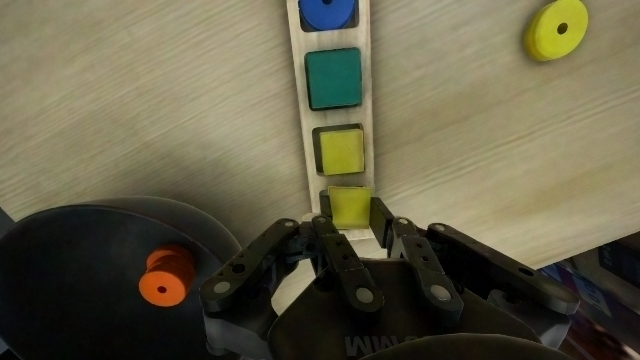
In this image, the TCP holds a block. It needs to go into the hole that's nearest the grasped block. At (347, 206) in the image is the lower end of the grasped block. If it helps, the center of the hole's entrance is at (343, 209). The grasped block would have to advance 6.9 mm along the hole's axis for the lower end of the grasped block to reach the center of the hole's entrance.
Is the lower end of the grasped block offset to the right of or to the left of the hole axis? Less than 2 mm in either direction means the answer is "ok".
Right
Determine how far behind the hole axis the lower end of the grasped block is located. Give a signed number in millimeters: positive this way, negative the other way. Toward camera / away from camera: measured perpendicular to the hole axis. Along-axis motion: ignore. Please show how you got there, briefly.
Leading end at (347, 206), hole at (343, 209)
Gap along the axis ≈ 6.9 mm
Pushed straight in, it lands at (345, 203)
Its miss has a component of 5.4 px toward the viewer
Scale that way ≈ 1.08 px/mm
Offset = 5.4 / 1.08 = 5.0 mm
Answer: -5.0
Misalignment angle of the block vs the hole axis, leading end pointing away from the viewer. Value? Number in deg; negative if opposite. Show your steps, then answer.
Leading end at (347, 206)
10 mm back along its center line: (349, 208)
If it were straight, that would be at (349, 211)
The difference has a component of 2.7 px toward the viewer
At about 1.18 px/mm, that's 2.7 / 1.18 = 2.3 mm
Its tail end leans asin(2.3 / 10) = 13° that way, so its leading end points away from the viewer
Answer: 13
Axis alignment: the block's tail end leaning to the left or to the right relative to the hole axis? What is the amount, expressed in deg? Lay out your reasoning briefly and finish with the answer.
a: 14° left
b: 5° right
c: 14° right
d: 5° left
Leading end at (347, 206)
10 mm back along its center line: (349, 208)
If it were straight, that would be at (349, 211)
The difference has a component of 1.2 px to the right
At about 1.3 px/mm, that's 1.2 / 1.3 = 0.9 mm
Its tail end leans asin(0.9 / 10) = 5° that way, so its leading end points to the left
Answer: b
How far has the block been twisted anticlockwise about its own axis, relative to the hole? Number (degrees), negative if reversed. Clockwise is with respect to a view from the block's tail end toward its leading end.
-9
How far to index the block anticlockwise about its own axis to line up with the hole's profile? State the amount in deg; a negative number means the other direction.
9
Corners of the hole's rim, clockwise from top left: (318, 190), (365, 185), (367, 227), (322, 232)
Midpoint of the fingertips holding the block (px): (348, 207)
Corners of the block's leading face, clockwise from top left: (327, 186), (367, 187), (365, 226), (326, 225)
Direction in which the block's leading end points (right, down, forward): [-0.04, -0.05, 1.00]
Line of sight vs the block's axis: 14°
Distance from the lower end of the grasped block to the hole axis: 6.1 mm
